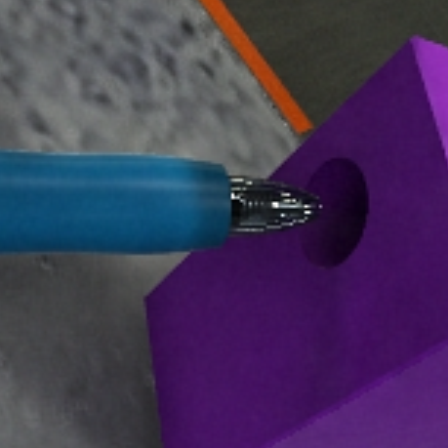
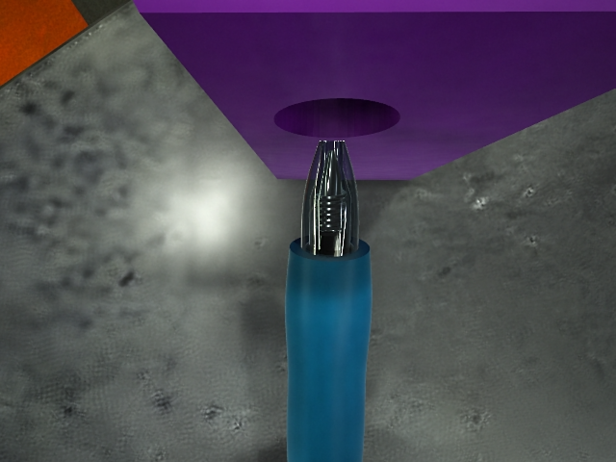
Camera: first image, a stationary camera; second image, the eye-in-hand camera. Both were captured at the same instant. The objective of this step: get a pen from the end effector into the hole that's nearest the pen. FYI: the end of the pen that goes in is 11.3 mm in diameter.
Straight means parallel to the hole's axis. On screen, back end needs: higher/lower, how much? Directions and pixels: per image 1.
Higher, 9.7°
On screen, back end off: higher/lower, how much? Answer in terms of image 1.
Lower, 9.7°
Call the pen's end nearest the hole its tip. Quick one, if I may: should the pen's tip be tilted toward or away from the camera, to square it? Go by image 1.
Away
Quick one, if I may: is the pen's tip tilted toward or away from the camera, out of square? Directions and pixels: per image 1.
Toward
